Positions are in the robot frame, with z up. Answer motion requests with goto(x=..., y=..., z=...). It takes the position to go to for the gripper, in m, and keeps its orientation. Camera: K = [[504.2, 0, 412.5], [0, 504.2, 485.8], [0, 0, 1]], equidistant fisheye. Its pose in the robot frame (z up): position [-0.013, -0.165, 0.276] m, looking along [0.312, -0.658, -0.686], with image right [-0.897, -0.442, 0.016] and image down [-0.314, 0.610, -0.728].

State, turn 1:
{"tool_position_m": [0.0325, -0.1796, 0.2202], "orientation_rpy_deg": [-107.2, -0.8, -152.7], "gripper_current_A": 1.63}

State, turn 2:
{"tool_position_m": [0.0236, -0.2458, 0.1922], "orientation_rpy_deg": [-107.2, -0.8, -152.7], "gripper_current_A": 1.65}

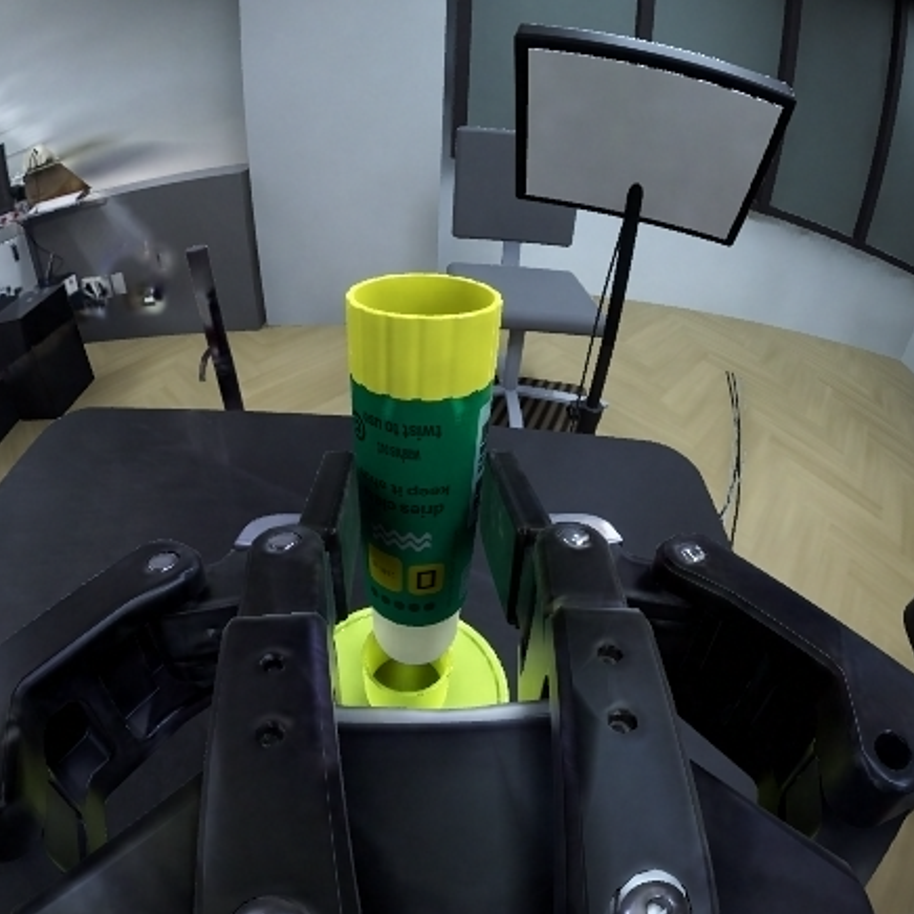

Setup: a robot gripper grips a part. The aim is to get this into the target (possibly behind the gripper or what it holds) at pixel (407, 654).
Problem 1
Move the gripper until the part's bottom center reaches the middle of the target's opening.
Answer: goto(x=0.0237, y=-0.2404, z=0.1862)
